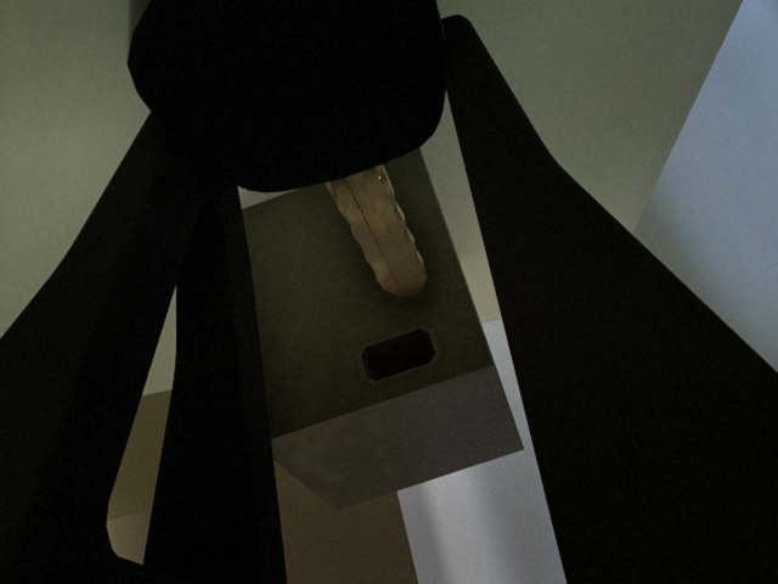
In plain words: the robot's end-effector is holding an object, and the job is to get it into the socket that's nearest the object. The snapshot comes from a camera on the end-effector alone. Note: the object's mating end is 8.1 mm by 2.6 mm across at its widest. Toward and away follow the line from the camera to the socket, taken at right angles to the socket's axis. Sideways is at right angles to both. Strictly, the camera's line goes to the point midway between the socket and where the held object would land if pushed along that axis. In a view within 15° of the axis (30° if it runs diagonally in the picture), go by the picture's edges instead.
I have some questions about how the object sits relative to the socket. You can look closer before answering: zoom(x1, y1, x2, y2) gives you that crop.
zoom(230, 180, 540, 490)
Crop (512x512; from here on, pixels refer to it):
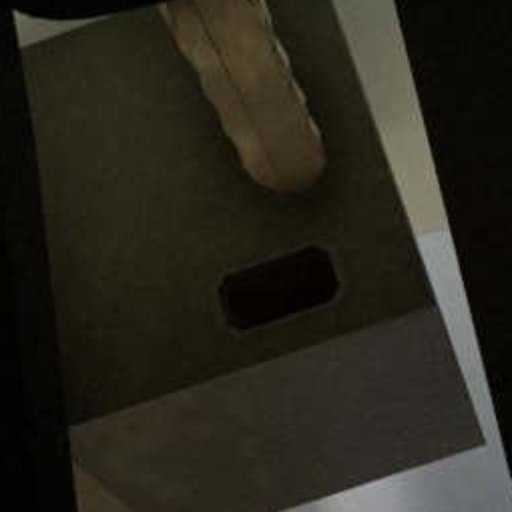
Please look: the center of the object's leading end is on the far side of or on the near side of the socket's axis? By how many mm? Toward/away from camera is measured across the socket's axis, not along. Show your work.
Leading end at [298, 184], socket at [277, 288]
Gap along the axis ≈ 1.8 mm
Pushed straight in, it lands at [301, 191]
Its miss has a component of 74.4 px to the far side
Scale that way ≈ 8.8 px/mm
Offset = 74.4 / 8.8 = 8.5 mm
=> 8.5 mm to the far side
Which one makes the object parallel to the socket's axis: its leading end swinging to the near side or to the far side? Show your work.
If it were straight, the object would be seen about 29° from end-on
It's seen about 31° from end-on
Its tail end leans 31 - 29 = 2° to the far side, so its leading end points to the near side
=> Far side
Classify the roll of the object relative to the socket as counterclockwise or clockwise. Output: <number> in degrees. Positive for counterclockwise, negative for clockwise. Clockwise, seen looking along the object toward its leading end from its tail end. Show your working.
Across its leading end, its midline runs from [277, 189] to [319, 178]
Matched to the socket, that would run from [277, 191] to [318, 176]
So it's rolled about 4° clockwise
=> -4
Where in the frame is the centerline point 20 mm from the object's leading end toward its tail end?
[248, 79]
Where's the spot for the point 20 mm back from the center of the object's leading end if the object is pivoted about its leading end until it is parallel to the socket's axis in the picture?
[251, 85]
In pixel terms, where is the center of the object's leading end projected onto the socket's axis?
[273, 281]
